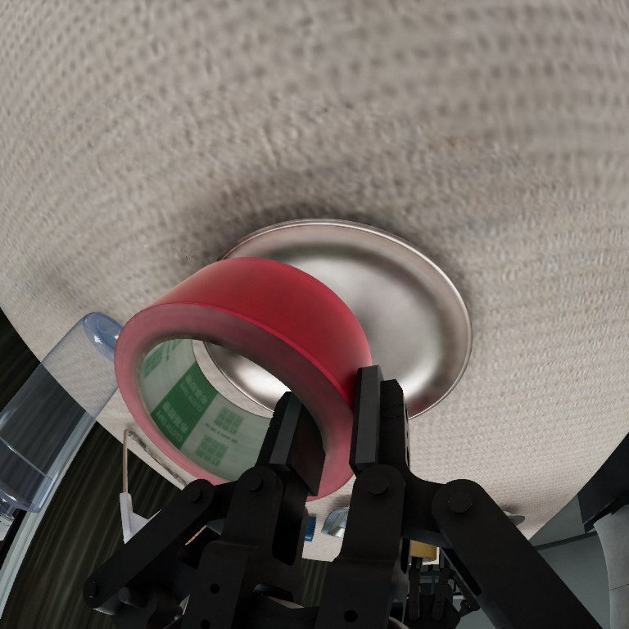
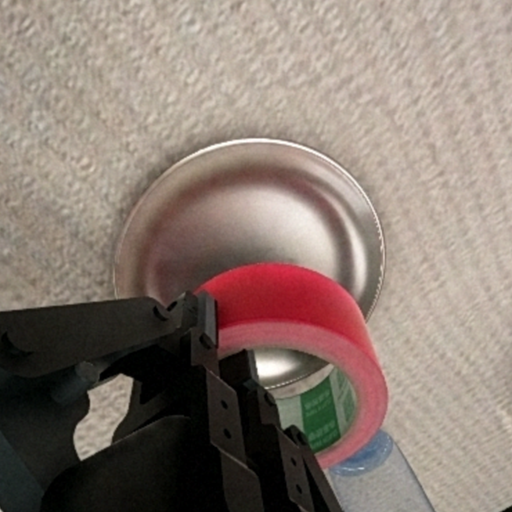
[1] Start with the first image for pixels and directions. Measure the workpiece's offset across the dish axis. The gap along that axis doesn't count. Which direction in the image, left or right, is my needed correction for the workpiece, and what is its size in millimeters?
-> Right, 29.5 mm
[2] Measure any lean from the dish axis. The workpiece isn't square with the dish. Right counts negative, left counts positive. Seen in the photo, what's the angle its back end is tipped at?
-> 4°
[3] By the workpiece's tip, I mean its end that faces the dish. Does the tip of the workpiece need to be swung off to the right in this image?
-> No.
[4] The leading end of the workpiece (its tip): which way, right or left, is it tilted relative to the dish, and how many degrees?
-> Right, 4°
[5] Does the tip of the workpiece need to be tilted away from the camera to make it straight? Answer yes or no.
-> no
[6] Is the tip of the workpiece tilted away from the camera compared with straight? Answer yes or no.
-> yes
